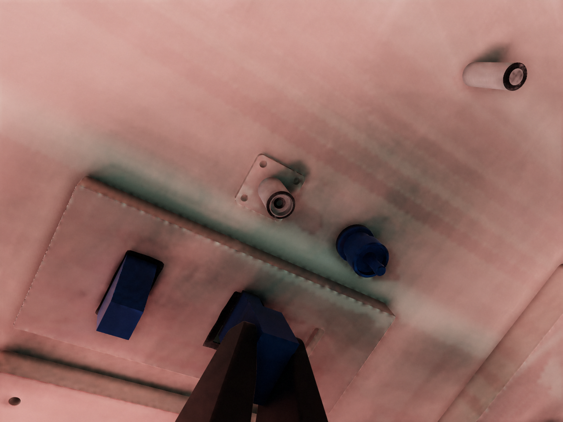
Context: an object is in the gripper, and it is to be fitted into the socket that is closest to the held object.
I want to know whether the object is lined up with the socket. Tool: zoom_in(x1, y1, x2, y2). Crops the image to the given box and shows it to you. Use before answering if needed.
zoom_in(140, 230, 320, 410)
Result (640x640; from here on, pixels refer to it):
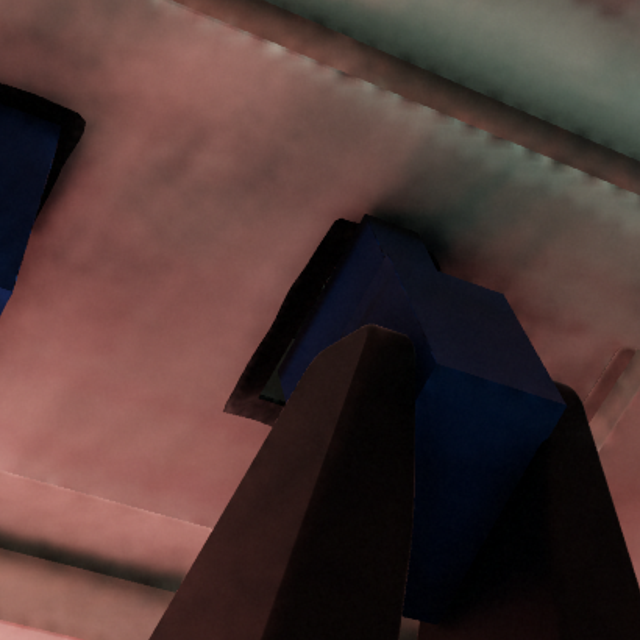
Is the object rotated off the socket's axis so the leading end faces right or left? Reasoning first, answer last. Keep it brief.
Leading end at (362, 306)
20 mm back along its center line: (414, 441)
If it were straight, that would be at (394, 453)
The difference has a component of 22.0 px right
At about 12.54 px/mm, that's 22.0 / 12.54 = 1.8 mm
Its tail end leans asin(1.8 / 20) = 5° that way, so its leading end points left
Final answer: Left
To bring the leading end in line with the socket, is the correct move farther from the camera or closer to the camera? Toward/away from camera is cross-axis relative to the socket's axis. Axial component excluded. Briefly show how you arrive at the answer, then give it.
Leading end at (362, 306), socket at (347, 337)
Gap along the axis ≈ 1.0 mm
Pushed straight in, it lands at (360, 300)
Its miss has a component of 32.3 px closer to the camera
Scale that way ≈ 8.76 px/mm
Offset = 32.3 / 8.76 = 3.7 mm
Final answer: Farther
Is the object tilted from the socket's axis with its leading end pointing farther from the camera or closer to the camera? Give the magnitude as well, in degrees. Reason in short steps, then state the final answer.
Leading end at (362, 306)
20 mm back along its center line: (414, 441)
If it were straight, that would be at (394, 453)
The difference has a component of 5.6 px closer to the camera
At about 9.81 px/mm, that's 5.6 / 9.81 = 0.6 mm
Its tail end leans asin(0.6 / 20) = 2° that way, so its leading end points farther from the camera
Final answer: 2° farther
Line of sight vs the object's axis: 35°
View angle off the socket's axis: 37°
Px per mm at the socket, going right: 10.7
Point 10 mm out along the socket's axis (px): (361, 406)
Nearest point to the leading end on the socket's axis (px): (349, 343)
